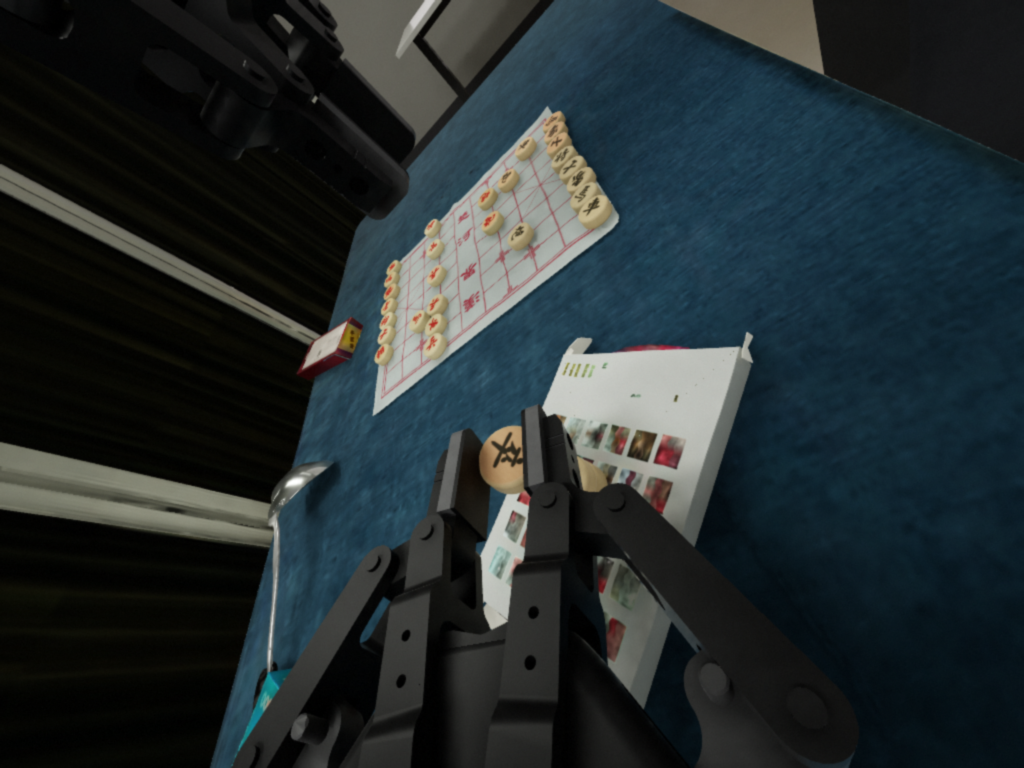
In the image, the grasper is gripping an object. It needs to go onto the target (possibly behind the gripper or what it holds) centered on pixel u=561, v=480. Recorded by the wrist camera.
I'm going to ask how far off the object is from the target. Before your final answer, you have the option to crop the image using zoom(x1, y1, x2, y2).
zoom(460, 400, 610, 550)
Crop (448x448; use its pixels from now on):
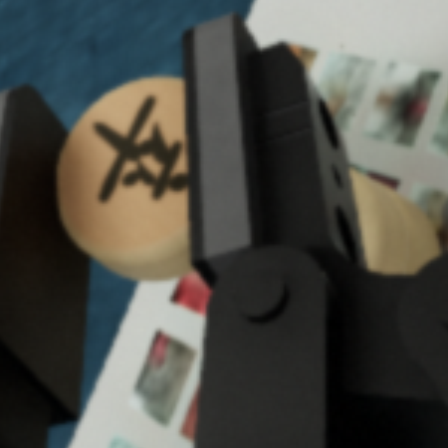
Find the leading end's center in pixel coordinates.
(169, 191)
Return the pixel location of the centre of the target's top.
(303, 239)
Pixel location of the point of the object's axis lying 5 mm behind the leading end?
(154, 176)
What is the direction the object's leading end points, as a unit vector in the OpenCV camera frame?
[0.42, 0.53, 0.74]
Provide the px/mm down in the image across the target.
6.8
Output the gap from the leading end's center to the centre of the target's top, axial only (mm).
29.5
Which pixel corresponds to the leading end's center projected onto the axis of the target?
(176, 178)
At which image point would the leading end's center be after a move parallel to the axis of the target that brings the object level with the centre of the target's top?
(297, 249)
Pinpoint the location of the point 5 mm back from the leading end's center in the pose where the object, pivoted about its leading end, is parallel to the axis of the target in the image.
(145, 179)
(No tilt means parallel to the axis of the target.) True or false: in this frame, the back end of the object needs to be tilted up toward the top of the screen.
False
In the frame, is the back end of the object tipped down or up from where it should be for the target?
up
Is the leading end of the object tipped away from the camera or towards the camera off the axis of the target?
Away
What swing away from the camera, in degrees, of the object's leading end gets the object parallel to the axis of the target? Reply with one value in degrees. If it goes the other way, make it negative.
-13
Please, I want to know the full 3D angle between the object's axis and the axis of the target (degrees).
16
